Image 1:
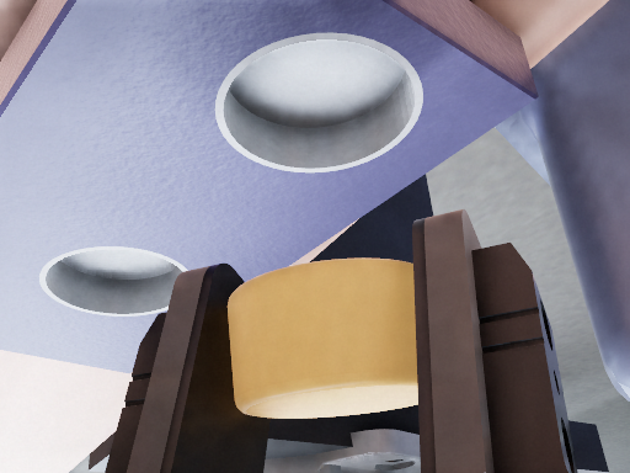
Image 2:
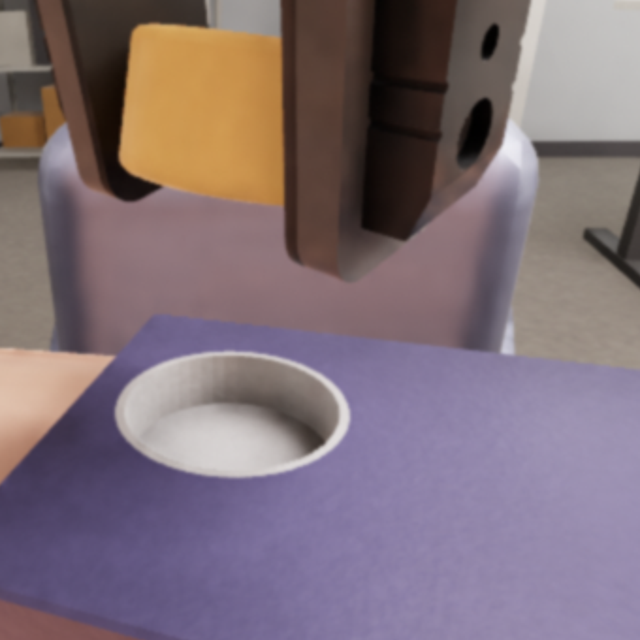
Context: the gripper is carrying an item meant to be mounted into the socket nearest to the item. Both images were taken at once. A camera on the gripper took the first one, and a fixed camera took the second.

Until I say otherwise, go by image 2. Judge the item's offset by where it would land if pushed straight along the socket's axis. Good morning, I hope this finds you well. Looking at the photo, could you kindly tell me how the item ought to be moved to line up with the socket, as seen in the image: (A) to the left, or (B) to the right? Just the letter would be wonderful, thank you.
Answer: A
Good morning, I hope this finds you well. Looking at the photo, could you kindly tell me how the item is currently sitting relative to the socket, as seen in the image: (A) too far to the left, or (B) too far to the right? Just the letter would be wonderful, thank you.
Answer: B
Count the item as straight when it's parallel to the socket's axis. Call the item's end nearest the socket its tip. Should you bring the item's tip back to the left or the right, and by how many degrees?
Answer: The right, 9°
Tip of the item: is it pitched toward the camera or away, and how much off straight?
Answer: Toward, 5°
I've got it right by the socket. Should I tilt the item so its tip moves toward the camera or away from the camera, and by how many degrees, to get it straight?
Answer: Tip away from the camera, 5°
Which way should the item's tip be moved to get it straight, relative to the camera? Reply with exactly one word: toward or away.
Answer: away
